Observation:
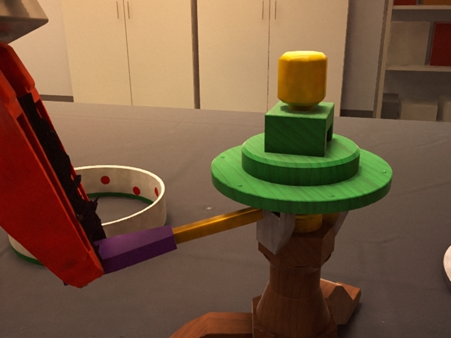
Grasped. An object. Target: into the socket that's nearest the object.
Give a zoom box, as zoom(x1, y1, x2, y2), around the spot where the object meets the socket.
zoom(170, 160, 300, 290)
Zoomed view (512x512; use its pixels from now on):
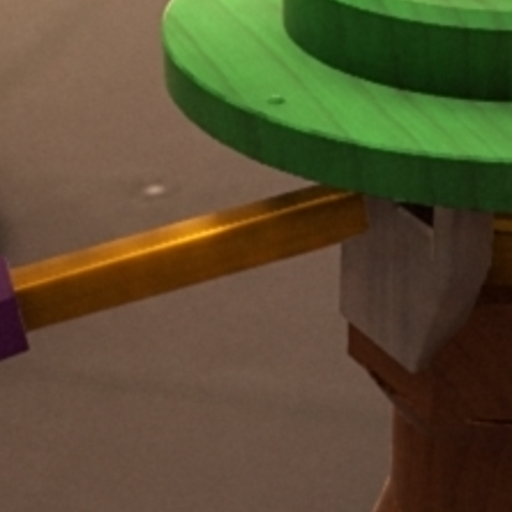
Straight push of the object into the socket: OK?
No. Swing the object's tail end 18° nearer to the camera, pivoting on its leading end. Turn it 4° clockwise, as seen from its tail end. Then guide it straight in.
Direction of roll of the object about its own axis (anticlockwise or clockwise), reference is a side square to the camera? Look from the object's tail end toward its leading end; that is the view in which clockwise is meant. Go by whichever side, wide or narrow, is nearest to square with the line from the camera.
Clockwise
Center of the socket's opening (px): (413, 192)
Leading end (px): (364, 203)
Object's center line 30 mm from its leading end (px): (59, 289)
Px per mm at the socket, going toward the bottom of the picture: 10.5
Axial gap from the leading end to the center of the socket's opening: 5.4 mm
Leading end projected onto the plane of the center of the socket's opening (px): (411, 191)
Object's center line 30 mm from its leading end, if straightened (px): (76, 277)
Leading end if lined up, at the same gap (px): (366, 204)
